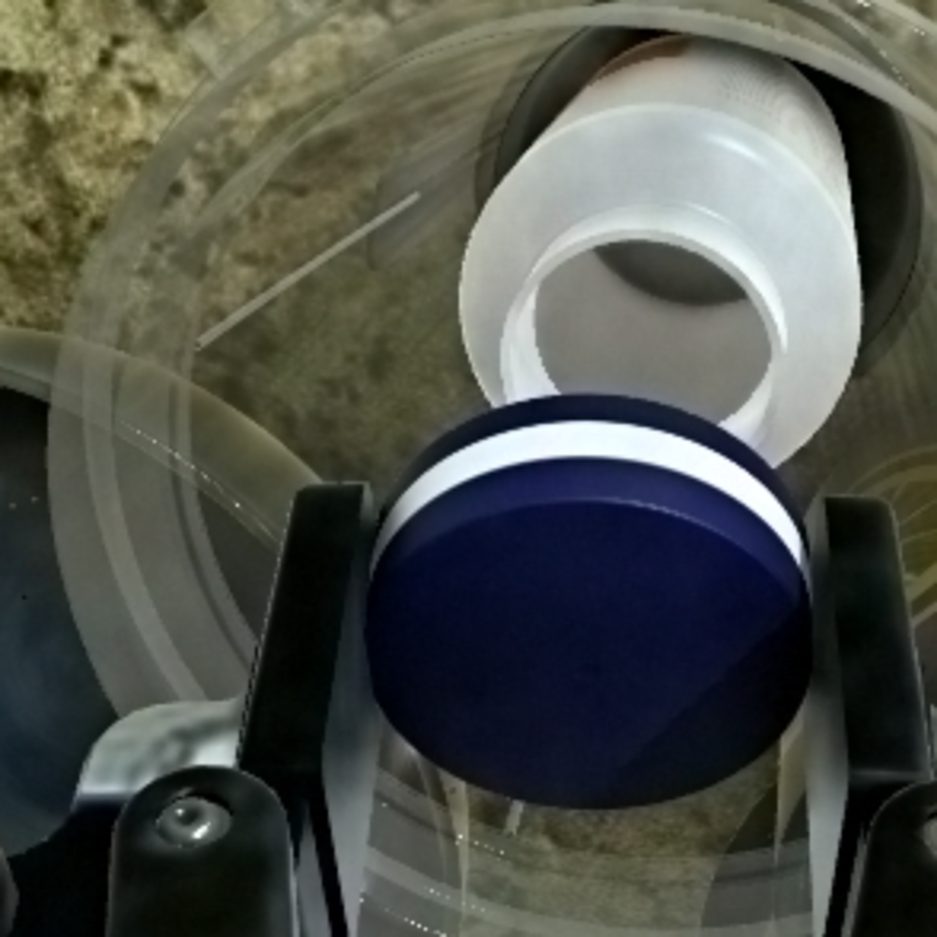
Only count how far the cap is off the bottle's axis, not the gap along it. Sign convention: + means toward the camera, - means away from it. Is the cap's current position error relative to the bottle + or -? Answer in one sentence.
The error is -.
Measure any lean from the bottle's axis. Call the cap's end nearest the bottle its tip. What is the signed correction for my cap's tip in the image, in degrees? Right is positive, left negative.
10°
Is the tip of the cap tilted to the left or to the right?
The tip is tilted to the left.
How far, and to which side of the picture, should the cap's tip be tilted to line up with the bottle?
10° to the right
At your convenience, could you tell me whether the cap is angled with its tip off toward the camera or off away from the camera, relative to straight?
Toward
